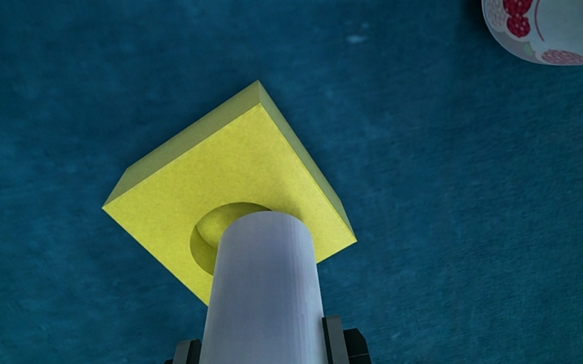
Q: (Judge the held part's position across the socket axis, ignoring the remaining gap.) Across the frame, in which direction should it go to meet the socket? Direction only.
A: left

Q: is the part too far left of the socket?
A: no

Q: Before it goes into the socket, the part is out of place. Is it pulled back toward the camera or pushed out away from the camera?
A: Pulled back

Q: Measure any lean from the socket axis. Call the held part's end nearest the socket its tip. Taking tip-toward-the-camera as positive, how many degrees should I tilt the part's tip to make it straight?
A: -4 degrees

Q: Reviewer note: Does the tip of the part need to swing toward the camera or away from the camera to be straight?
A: The tip needs to swing 4° away from the camera.

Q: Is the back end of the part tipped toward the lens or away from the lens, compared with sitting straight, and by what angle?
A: Away from the lens, 4°

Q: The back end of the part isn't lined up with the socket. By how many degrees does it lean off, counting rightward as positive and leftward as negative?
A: -3°

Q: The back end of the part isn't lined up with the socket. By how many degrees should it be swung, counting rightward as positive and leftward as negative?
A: +3°

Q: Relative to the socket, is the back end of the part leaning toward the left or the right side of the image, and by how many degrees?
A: Toward the left side, 3 degrees
